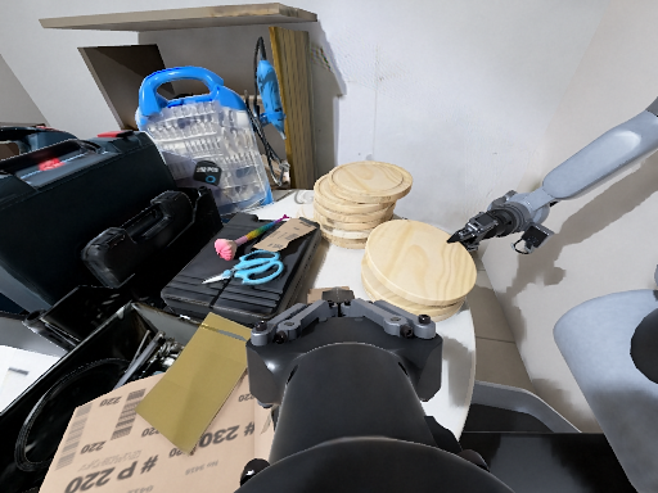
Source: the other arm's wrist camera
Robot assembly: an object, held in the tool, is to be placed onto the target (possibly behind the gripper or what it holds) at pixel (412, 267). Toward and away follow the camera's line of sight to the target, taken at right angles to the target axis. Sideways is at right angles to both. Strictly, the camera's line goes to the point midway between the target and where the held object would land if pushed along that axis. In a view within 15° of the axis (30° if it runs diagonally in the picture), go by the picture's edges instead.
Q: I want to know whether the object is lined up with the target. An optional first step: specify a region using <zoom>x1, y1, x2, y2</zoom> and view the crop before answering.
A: <zoom>300, 170, 510, 380</zoom>
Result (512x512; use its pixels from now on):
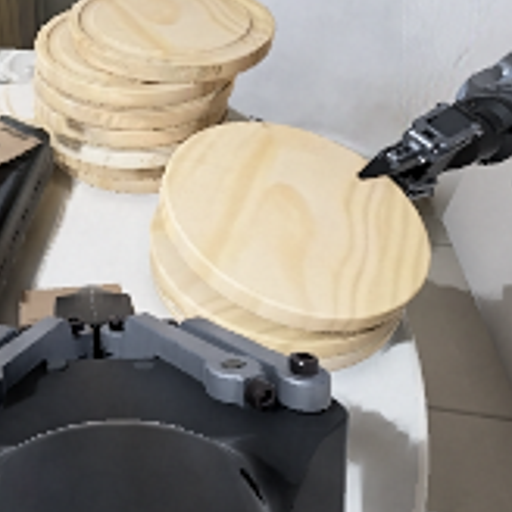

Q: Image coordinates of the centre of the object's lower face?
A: (285, 220)

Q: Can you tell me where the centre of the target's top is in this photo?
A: (275, 238)

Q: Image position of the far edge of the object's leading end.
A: (305, 148)

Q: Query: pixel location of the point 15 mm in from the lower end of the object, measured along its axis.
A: (292, 207)

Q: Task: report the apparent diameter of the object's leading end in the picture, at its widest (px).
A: 273 px

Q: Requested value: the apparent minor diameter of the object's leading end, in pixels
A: 173 px

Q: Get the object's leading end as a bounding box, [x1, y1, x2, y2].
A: [159, 137, 417, 332]

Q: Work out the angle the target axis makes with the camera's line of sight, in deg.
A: 47.6°

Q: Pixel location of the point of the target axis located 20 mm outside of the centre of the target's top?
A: (280, 220)

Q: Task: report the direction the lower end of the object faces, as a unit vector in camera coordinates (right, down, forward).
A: [-0.11, 0.70, 0.70]

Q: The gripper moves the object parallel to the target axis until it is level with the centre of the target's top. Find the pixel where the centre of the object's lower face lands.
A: (280, 238)

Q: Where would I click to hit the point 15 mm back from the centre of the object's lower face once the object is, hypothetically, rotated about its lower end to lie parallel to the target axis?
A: (289, 206)

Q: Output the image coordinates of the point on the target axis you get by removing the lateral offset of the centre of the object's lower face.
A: (279, 220)

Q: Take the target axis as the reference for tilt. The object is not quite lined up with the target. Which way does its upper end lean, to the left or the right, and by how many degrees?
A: To the right, 9.3°

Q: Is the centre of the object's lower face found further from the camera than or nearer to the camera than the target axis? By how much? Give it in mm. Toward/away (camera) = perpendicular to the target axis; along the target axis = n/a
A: Unclear from this view: probably between 2.0 mm nearer and 14.0 mm further. I'd look again from closer, or from another side.

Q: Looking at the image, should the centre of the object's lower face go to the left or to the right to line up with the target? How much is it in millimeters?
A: Unclear from this view: somewhere between 6.0 mm left and 4.0 mm right. I'd look again from closer, or from another side.

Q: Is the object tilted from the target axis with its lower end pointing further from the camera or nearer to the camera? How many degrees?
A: further, 1.5°
